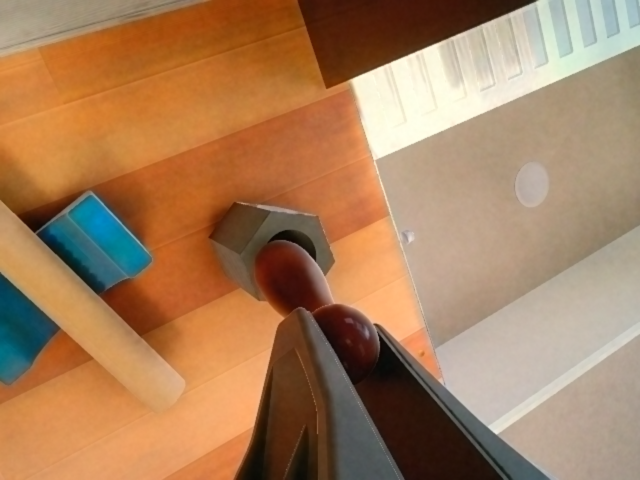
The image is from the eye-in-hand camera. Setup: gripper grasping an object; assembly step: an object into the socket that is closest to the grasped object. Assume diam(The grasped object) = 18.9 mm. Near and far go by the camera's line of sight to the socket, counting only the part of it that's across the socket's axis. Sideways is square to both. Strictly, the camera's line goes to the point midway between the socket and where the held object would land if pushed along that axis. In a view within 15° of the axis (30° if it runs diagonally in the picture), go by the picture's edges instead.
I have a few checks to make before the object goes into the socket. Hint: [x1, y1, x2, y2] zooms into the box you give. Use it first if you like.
[190, 160, 420, 390]
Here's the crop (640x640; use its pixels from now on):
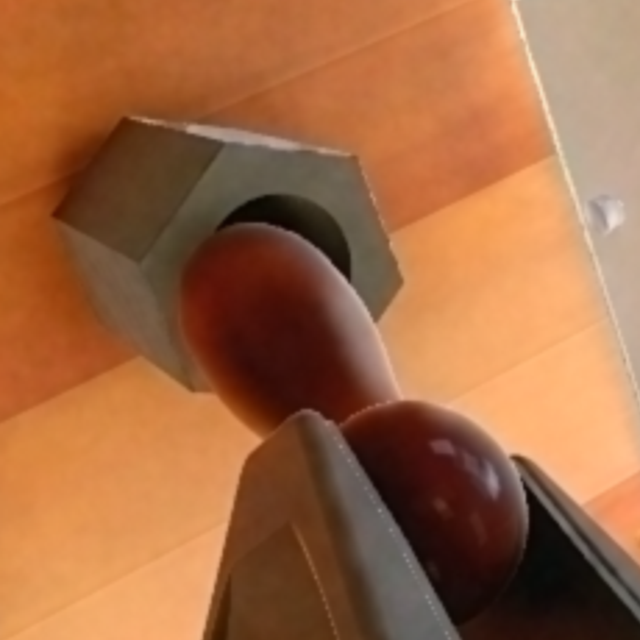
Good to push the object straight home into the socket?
Not yet. Tilt the object's tail end 9.3° toward the top of the picture and 4.1° further from the camera, pivoting on its leading end. Move the object 3.4 mm toward the top of the picture and 4.4 mm further from the camera. Then push it straight in.
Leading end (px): (246, 290)
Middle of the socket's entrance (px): (277, 273)
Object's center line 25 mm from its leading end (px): (297, 358)
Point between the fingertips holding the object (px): (381, 451)
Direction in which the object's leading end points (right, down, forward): [-0.28, -0.24, 0.93]
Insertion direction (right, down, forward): [-0.41, -0.13, 0.90]
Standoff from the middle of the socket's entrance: 3.8 mm
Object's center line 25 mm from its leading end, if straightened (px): (329, 330)
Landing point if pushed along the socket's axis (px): (235, 284)
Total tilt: 10.1°
